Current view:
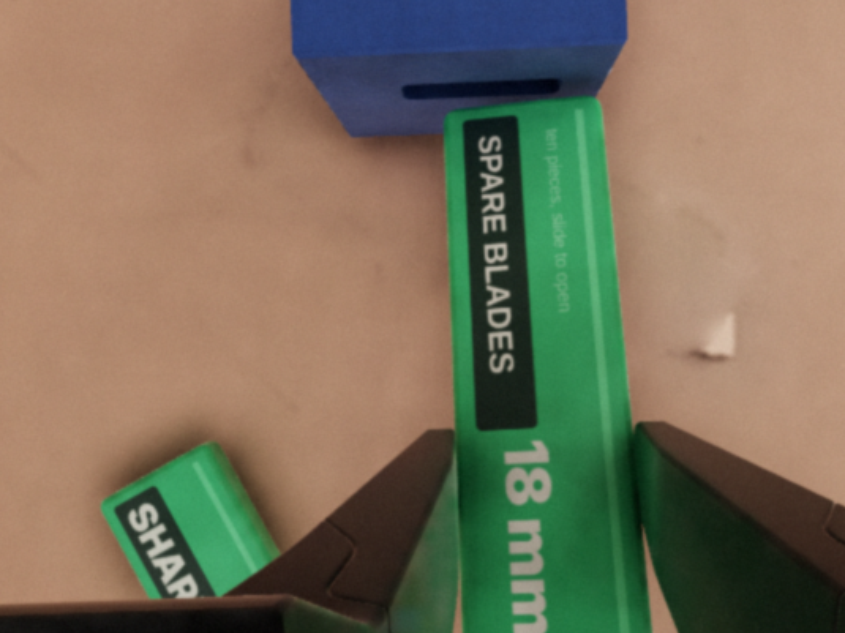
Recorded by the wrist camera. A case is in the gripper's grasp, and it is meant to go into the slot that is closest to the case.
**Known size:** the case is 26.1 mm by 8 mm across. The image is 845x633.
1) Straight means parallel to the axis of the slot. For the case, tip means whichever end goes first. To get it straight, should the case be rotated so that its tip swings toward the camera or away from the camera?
Toward the camera

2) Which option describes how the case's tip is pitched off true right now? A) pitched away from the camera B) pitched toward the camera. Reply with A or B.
A

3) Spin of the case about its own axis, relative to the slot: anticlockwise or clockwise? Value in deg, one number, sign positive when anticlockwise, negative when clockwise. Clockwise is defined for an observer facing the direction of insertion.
+5.6

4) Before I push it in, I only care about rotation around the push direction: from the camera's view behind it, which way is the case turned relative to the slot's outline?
Counterclockwise

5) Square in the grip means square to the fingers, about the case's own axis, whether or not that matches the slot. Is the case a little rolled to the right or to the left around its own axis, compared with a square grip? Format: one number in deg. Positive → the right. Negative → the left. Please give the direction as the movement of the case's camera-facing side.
-6.4

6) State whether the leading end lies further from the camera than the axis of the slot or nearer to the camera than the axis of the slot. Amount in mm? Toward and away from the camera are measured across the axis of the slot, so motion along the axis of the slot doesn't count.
nearer, 0.4 mm

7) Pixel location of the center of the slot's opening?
(481, 89)

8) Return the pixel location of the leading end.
(521, 109)

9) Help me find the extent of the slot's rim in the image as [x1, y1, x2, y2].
[399, 78, 563, 100]

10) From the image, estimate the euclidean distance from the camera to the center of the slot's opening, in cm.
13.5 cm

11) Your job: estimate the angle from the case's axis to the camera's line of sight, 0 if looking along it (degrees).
60.5 degrees

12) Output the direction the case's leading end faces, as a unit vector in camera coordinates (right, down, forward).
[-0.04, -0.96, 0.26]

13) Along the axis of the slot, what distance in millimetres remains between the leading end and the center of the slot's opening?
3.9 mm

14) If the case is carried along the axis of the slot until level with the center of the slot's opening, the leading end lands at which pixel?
(520, 86)

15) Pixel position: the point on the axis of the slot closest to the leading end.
(482, 112)

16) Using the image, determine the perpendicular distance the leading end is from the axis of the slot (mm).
6.6 mm
